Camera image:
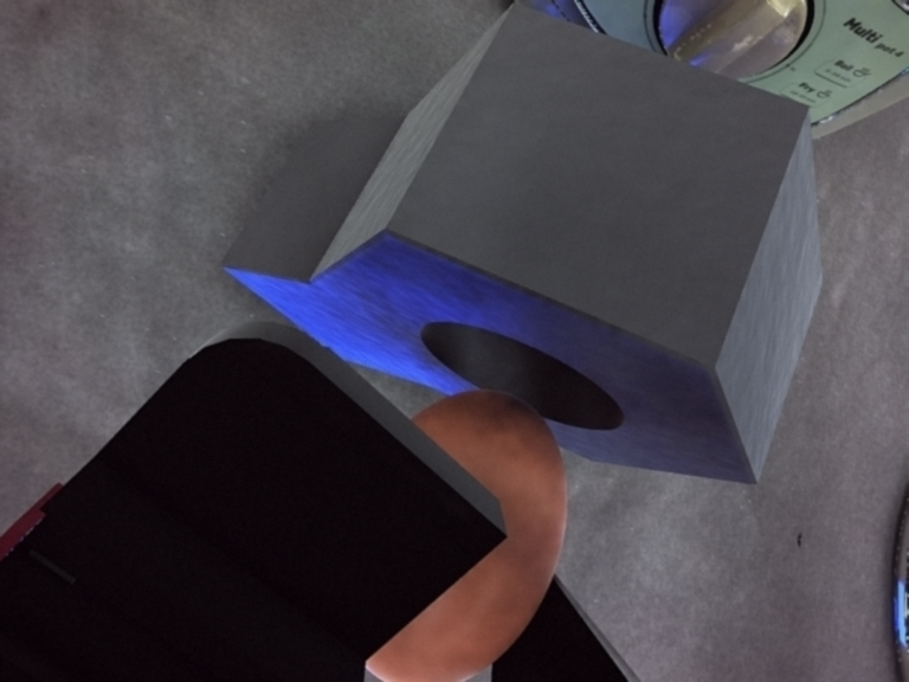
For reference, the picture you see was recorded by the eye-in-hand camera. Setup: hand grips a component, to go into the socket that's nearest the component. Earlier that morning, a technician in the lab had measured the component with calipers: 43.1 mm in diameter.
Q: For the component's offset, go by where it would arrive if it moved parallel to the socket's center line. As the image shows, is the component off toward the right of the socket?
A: Yes
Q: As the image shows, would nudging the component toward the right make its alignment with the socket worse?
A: Yes
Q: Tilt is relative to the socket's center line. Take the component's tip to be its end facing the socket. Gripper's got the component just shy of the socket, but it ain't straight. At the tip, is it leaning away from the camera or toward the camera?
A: Away
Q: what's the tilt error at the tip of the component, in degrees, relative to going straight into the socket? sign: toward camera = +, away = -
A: -4°
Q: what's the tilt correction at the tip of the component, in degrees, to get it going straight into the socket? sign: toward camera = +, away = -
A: +4°
